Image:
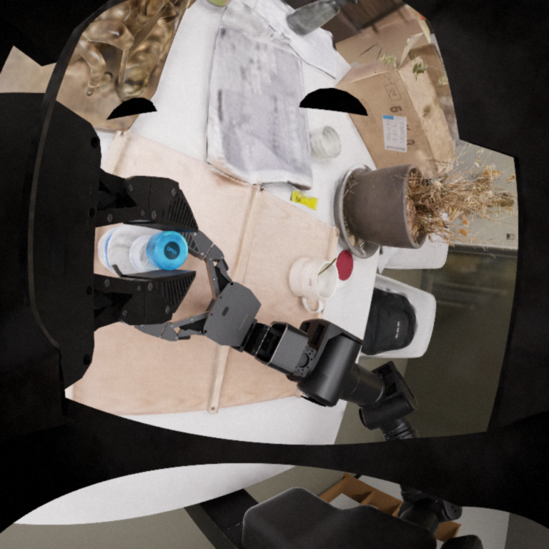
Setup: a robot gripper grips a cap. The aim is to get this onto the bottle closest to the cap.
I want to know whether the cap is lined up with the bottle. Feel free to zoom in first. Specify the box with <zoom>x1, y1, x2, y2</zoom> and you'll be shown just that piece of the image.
<zoom>100, 200, 200, 300</zoom>
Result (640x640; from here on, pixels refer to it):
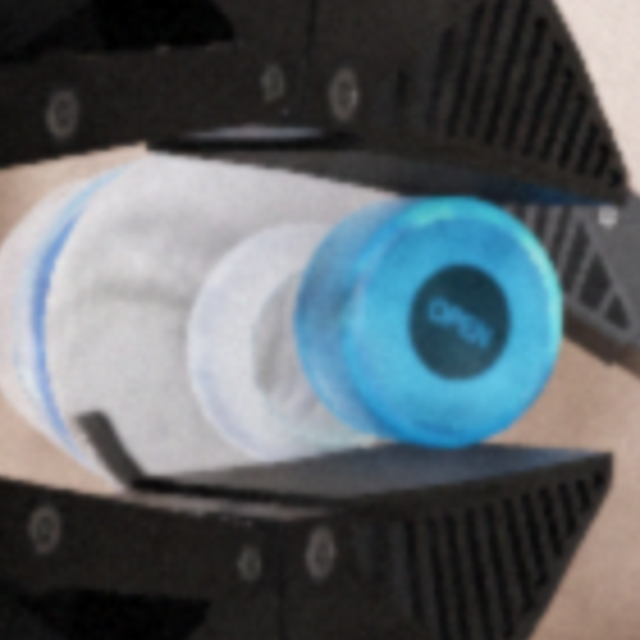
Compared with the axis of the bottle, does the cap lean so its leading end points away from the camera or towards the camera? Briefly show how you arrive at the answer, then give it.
If it were straight, the cap would be seen about 18° from end-on
It's seen about 24° from end-on
Its rear end leans 24 - 18 = 6° away from the camera, so its leading end points towards the camera
Answer: Towards
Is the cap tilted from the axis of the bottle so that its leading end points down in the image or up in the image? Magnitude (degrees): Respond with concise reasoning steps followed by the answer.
Leading end at (402, 318)
10 mm back along its center line: (435, 321)
If it were straight, that would be at (427, 321)
The difference has a component of 1.6 px up in the image
At about 8.17 px/mm, that's 1.6 / 8.17 = 0.2 mm
Its rear end leans asin(0.2 / 10) = 1° that way, so its leading end points down in the image
Answer: Down, 1°
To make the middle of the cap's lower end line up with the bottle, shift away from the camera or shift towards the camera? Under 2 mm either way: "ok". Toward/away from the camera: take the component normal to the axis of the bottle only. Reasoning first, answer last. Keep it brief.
Leading end at (402, 318), bottle at (335, 351)
Gap along the axis ≈ 3.9 mm
Pushed straight on, it lands at (393, 317)
Its miss has a component of 53.0 px away from the camera
Scale that way ≈ 7.2 px/mm
Offset = 53.0 / 7.2 = 7.4 mm
Answer: Towards
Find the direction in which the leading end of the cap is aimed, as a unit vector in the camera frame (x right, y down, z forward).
[-0.74, -0.10, 0.66]
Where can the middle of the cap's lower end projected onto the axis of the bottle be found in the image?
(343, 352)
